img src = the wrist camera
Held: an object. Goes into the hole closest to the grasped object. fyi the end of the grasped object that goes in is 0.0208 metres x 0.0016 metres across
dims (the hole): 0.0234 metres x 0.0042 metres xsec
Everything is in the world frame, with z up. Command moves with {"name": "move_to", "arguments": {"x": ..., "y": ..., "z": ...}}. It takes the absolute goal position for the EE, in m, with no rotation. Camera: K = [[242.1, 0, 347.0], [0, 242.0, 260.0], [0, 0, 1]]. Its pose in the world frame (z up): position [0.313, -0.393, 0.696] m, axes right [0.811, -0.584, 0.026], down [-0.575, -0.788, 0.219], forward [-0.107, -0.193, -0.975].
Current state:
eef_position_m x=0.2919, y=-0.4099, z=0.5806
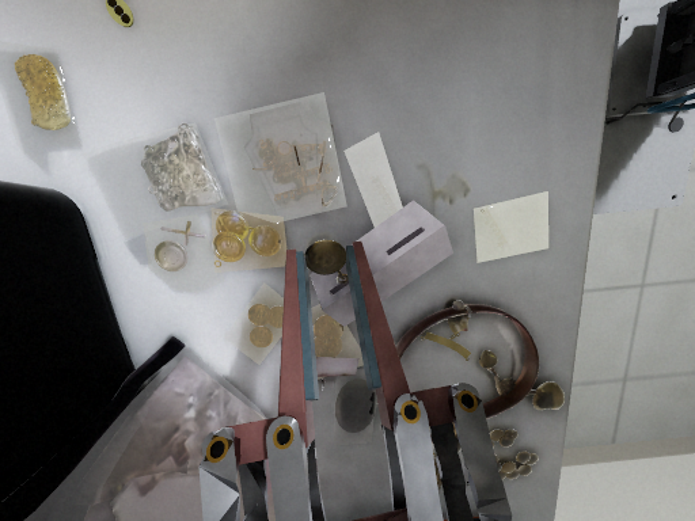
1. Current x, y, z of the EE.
x=0.2919, y=-0.4099, z=0.5806
